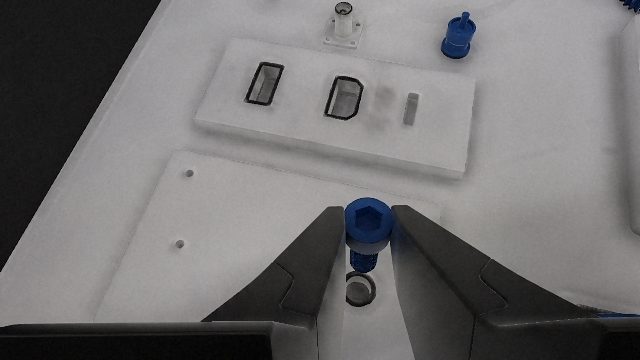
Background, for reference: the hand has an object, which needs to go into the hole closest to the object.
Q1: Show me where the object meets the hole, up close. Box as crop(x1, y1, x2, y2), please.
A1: crop(290, 210, 420, 340)
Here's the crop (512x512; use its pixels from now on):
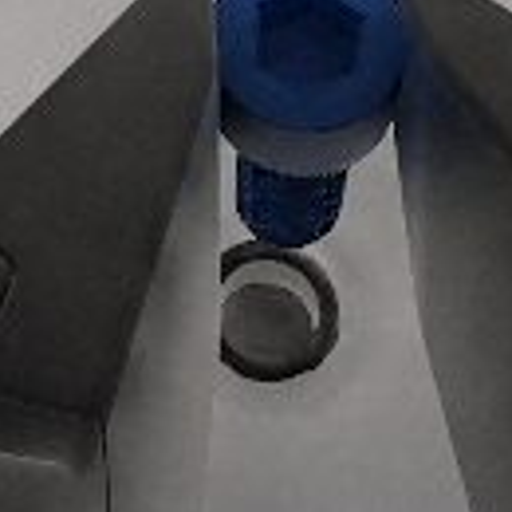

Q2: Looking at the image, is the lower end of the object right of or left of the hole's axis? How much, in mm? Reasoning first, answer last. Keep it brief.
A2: Bottom at (288, 199), hole at (267, 309)
Gap along the axis ≈ 28.1 mm
Pushed straight in, it lands at (272, 291)
Its miss has a component of 5.6 px right
Scale that way ≈ 11.27 px/mm
Offset = 5.6 / 11.27 = 0.5 mm
=> right, 0.5 mm

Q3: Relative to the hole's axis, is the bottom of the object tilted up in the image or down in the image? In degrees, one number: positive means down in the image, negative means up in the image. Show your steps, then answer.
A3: Bottom at (288, 199)
20 mm back along its center line: (301, 88)
If it were straight, that would be at (304, 107)
The difference has a component of 19.7 px up in the image
At about 14.67 px/mm, that's 19.7 / 14.67 = 1.3 mm
Its top leans asin(1.3 / 20) = 4° that way, so its bottom points down in the image
=> 4

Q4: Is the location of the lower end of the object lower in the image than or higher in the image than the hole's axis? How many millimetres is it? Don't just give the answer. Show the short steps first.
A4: Bottom at (288, 199), hole at (267, 309)
Gap along the axis ≈ 28.1 mm
Pushed straight in, it lands at (272, 291)
Its miss has a component of 18.0 px up in the image
Scale that way ≈ 11.25 px/mm
Offset = 18.0 / 11.25 = 1.6 mm
=> higher, 1.6 mm
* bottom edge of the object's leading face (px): (291, 251)
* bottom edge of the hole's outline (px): (269, 363)
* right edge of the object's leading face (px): (342, 198)
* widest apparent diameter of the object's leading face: 108 px
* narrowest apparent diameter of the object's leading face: 99 px
